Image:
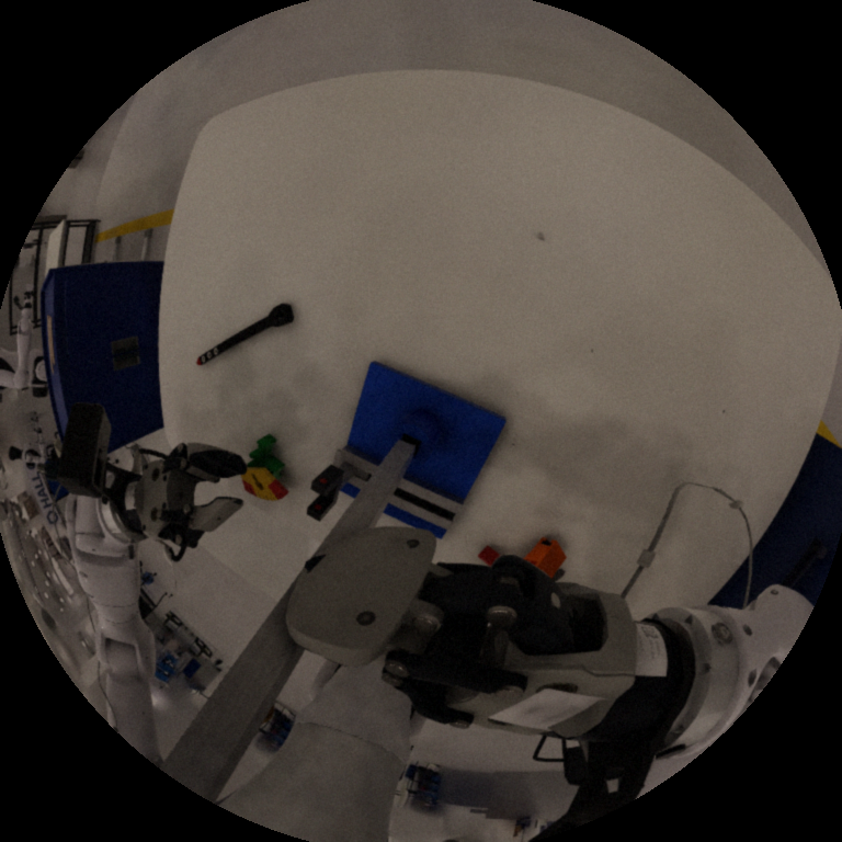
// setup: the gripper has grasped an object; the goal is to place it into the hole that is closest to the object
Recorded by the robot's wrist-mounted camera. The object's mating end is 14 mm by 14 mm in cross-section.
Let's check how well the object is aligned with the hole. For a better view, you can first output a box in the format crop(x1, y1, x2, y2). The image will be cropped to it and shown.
crop(340, 410, 450, 520)
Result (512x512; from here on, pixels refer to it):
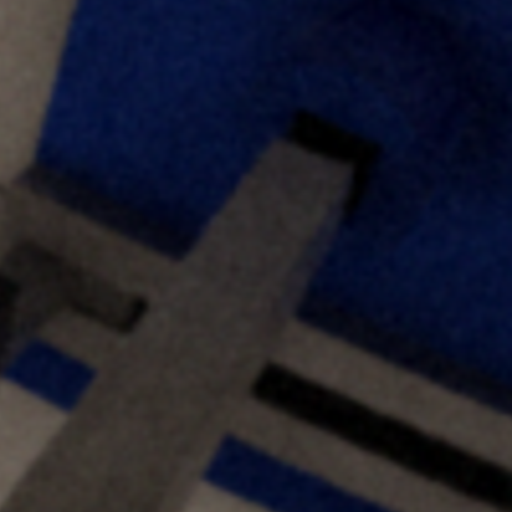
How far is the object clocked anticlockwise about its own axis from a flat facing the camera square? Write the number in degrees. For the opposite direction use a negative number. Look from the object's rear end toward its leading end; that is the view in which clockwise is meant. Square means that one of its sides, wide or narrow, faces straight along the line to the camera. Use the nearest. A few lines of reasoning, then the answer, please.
Across its leading end, its midline runs from [263, 174] to [345, 202]
Square to the camera, that would run from [267, 165] to [341, 212]
So it's rolled about 15° anticlockwise
Final answer: 15
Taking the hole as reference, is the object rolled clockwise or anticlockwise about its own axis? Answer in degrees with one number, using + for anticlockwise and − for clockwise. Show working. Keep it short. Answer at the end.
Across its leading end, its midline runs from [263, 174] to [345, 202]
Matched to the hole, that would run from [264, 171] to [344, 206]
So it's rolled about 5° anticlockwise
Final answer: 5
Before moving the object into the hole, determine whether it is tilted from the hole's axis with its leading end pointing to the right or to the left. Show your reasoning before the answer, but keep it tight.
Leading end at [304, 188]
50 mm back along its center line: [204, 344]
If it were straight, that would be at [190, 344]
The difference has a component of 14.2 px to the right
At about 7.24 px/mm, that's 14.2 / 7.24 = 2.0 mm
Its rear end leans asin(2.0 / 50) = 2° that way, so its leading end points to the left
Final answer: Left
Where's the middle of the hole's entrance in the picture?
[324, 166]
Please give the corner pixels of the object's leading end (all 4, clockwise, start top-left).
[273, 136], [356, 165], [334, 239], [254, 211]
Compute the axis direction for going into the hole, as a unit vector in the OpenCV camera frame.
[0.25, -0.32, 0.91]
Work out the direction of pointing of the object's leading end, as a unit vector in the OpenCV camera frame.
[0.21, -0.32, 0.92]
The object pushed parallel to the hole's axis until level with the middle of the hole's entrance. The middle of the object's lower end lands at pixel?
[321, 164]
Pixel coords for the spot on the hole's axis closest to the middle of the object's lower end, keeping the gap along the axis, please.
[306, 190]
